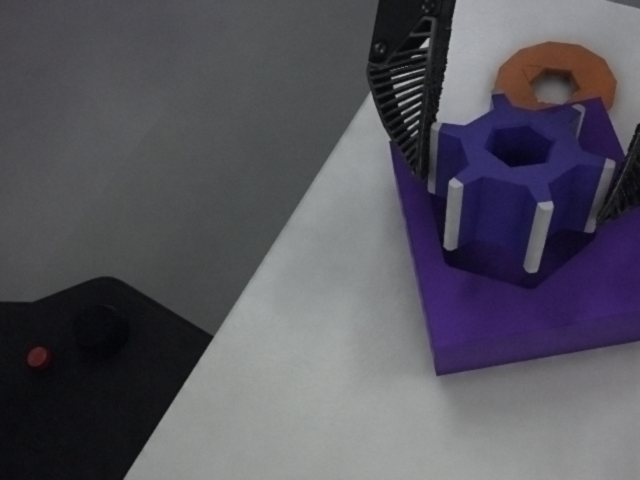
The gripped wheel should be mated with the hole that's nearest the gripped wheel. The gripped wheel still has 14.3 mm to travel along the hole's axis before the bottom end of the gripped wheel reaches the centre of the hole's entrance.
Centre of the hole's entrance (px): [509, 214]
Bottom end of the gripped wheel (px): [508, 208]
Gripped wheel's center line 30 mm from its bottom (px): [517, 156]
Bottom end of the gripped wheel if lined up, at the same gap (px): [511, 197]
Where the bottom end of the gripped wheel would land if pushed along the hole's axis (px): [506, 224]
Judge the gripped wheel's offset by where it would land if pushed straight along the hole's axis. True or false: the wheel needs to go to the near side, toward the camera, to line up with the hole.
False
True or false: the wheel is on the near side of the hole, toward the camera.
True
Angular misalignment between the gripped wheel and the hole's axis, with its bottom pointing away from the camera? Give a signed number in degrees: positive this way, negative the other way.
-14
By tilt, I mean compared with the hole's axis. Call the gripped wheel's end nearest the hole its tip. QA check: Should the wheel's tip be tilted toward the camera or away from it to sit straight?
The tip should be tilted 14° away from the camera.
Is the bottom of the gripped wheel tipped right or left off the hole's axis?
Left
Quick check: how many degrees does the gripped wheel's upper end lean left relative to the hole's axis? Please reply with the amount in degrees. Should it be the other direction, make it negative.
-2
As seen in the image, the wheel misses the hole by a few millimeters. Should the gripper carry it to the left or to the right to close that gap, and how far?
To the right, 1.0 mm
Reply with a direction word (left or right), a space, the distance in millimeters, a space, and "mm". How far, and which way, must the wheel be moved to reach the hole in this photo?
right 1.0 mm
